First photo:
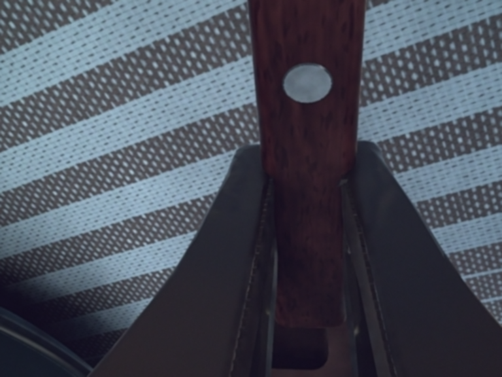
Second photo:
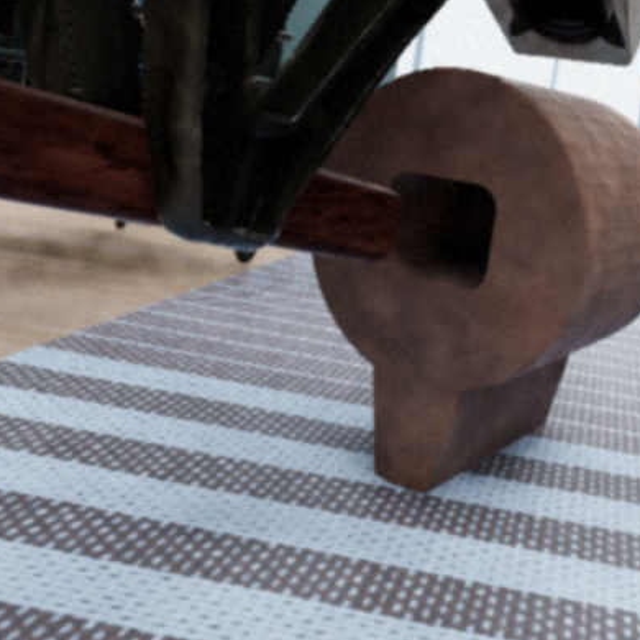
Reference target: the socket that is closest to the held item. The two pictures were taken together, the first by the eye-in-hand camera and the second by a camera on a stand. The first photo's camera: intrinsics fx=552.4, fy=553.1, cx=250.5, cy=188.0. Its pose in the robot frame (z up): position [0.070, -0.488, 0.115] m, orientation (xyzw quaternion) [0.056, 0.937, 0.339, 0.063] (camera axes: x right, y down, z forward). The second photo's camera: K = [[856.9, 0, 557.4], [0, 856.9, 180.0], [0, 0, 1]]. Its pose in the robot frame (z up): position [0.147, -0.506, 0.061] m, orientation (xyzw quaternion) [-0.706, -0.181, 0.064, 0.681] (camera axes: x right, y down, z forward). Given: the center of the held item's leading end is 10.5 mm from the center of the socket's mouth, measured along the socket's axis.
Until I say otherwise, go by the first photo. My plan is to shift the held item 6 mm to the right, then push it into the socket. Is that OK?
No. That move goes the wrong way. Swing the held item's rear end 9.6° further from the camera, pivoting on its leading end. Shift the held item 6 mm to the left. Then slide it straight in.
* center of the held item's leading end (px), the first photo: (309, 307)
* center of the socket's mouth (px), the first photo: (282, 335)
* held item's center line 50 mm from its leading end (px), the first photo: (308, 131)
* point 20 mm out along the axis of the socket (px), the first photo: (278, 274)
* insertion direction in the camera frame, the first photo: [0.07, 0.77, 0.64]
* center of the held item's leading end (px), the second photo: (365, 222)
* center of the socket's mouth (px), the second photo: (436, 230)
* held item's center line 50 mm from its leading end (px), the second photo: (65, 157)
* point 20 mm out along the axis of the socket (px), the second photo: (357, 236)
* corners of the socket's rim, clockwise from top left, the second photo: (392, 167), (499, 189), (482, 296), (377, 268)
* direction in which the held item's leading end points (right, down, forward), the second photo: [0.38, 0.17, 0.91]
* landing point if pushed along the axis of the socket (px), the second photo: (405, 219)
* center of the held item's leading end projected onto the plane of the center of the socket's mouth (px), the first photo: (310, 337)
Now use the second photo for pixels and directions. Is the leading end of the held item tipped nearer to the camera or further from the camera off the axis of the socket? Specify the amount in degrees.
further, 2.6°
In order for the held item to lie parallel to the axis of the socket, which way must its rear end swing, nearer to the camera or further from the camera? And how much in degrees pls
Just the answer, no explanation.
further, 2.6°
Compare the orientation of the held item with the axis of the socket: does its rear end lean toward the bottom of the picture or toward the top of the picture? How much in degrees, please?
up, 9.2°
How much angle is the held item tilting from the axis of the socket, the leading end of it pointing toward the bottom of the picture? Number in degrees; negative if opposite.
9.2
